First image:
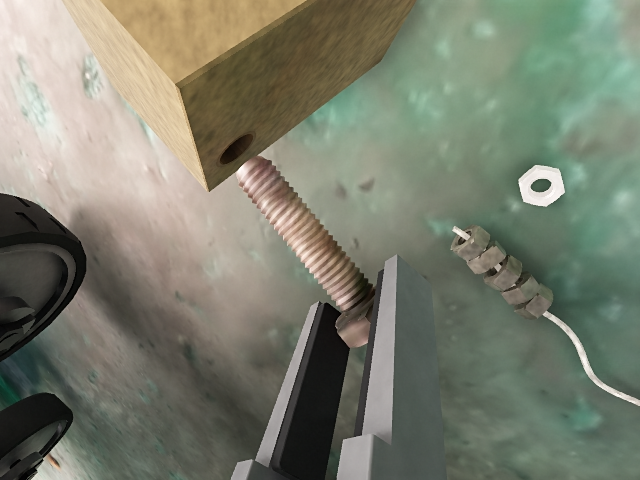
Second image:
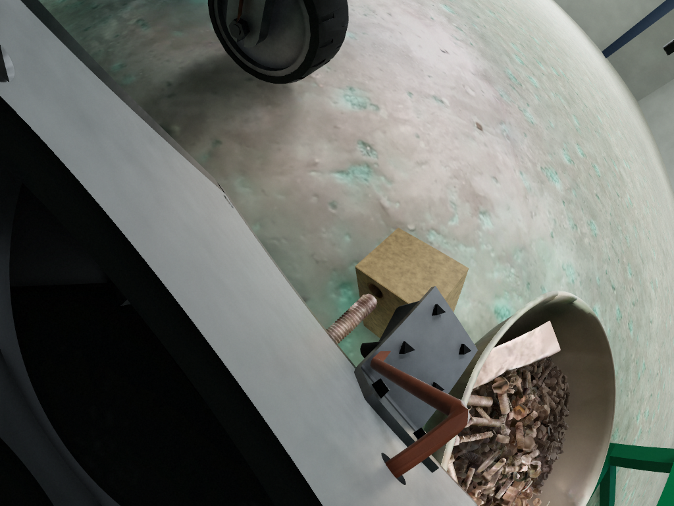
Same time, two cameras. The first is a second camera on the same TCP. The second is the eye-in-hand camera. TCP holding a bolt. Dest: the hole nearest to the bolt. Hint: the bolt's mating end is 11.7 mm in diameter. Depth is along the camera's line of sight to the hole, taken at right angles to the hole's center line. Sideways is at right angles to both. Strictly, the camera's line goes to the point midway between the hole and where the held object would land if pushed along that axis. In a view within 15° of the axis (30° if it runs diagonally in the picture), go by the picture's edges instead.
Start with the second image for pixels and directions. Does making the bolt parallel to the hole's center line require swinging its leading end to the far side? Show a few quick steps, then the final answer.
If it were straight, the bolt would be seen about 68° from end-on
It's seen about 65° from end-on
Its rear end leans 68 - 65 = 3° to the near side, so its leading end points to the far side
Answer: no
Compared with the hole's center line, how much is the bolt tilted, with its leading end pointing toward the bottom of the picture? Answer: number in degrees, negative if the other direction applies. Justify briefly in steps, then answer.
Leading end at (372, 298)
30 mm back along its center line: (339, 329)
If it were straight, that would be at (339, 330)
The difference has a component of 0.0 px toward the top of the picture
At about 1.63 px/mm, that's 0.0 / 1.63 = 0.0 mm
Its rear end leans asin(0.0 / 30) = 0° that way
Answer: 0
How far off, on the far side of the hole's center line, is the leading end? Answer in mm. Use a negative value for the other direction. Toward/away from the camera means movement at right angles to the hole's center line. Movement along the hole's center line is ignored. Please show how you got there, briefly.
The second image: leading end at (372, 298), hole at (375, 291)
The first image: leading end at (249, 166), hole at (236, 149)
Let g be the gap along the axis, d the offset away from the second image's camera, and s the offset downward in the second image
s ≈ 2.0 mm
In the second image it looks 5.3 mm out along the axis: 0.92 g + 0.39 d = 5.3
In the first image it looks -0.5 mm across the axis (right is positive): 0.77 d + 0.64 s = -0.5
Solving: g = 6.7 mm, d = -2.3 mm
Answer: -2.3
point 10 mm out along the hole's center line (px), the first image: (259, 175)
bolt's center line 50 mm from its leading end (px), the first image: (361, 303)
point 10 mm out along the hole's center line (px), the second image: (365, 300)
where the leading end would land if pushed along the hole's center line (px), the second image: (378, 292)
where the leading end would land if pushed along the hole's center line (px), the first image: (232, 148)
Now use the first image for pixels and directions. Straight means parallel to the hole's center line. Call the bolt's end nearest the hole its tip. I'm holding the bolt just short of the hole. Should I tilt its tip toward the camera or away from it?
Toward the camera.
